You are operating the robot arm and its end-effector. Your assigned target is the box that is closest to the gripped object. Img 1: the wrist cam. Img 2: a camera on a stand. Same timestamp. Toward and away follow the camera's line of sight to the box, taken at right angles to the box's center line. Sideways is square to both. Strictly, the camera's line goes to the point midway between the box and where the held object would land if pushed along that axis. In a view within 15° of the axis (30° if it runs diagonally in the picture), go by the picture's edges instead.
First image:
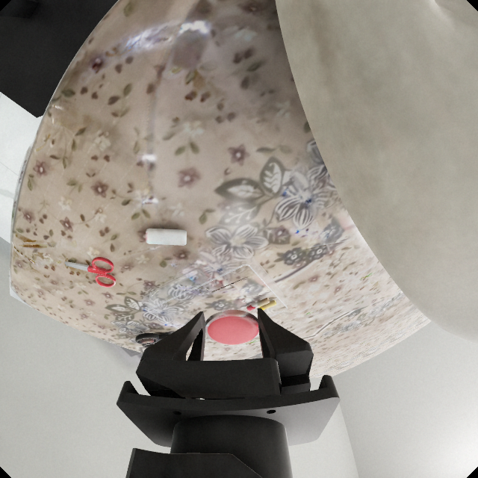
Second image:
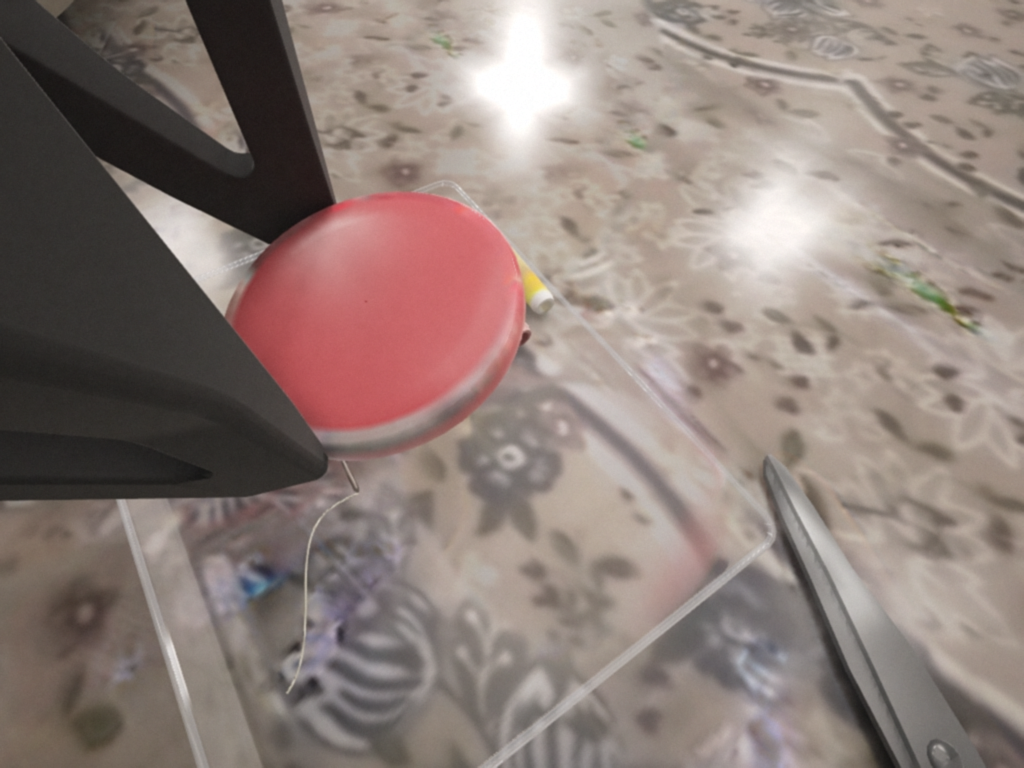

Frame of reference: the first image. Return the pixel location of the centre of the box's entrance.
[219, 312]
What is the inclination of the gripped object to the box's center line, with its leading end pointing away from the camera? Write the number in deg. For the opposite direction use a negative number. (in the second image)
2
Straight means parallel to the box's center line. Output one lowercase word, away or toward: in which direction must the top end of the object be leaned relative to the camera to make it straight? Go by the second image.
away
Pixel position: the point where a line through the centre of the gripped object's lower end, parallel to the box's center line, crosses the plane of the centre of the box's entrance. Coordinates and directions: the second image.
[393, 375]
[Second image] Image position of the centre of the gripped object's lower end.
[378, 321]
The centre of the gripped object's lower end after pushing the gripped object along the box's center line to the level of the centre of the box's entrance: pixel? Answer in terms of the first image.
[230, 311]
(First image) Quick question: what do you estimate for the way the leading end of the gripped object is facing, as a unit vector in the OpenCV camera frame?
[-0.05, -0.53, 0.84]
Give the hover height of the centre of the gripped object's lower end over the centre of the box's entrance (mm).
15.4 mm
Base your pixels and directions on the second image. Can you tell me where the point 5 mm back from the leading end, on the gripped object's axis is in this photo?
[367, 303]
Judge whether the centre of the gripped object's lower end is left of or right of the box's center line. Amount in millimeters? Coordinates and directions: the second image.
Right, 3.0 mm
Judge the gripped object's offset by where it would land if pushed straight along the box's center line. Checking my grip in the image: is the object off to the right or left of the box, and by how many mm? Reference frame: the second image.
Right, 3.0 mm
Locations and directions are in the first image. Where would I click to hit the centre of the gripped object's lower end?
[232, 326]
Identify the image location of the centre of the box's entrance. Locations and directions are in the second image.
[389, 420]
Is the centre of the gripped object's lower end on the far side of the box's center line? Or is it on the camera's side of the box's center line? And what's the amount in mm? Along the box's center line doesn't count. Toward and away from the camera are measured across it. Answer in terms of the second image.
Far side, 9.0 mm
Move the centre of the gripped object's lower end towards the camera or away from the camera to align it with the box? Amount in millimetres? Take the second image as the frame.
Towards, 9.0 mm
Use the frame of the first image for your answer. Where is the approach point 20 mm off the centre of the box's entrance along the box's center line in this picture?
[221, 331]
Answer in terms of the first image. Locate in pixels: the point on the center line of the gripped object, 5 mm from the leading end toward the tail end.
[232, 330]
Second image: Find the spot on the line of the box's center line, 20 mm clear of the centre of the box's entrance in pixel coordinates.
[366, 352]
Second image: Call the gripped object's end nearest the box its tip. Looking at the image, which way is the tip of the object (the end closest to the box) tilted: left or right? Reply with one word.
right
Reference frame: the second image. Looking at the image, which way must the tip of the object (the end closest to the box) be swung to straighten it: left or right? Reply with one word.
left
